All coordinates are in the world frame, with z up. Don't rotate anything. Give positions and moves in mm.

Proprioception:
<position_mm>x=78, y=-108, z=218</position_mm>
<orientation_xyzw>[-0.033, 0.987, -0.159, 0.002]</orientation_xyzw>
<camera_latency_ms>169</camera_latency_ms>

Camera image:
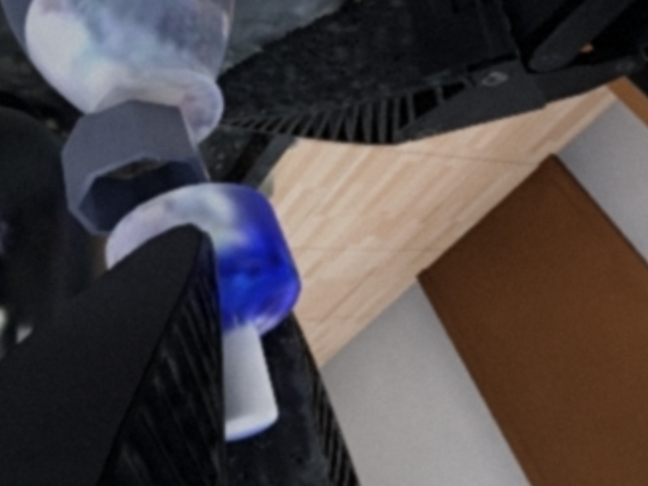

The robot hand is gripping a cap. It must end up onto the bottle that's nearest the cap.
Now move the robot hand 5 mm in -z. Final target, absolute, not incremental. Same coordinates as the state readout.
x=78, y=-108, z=213
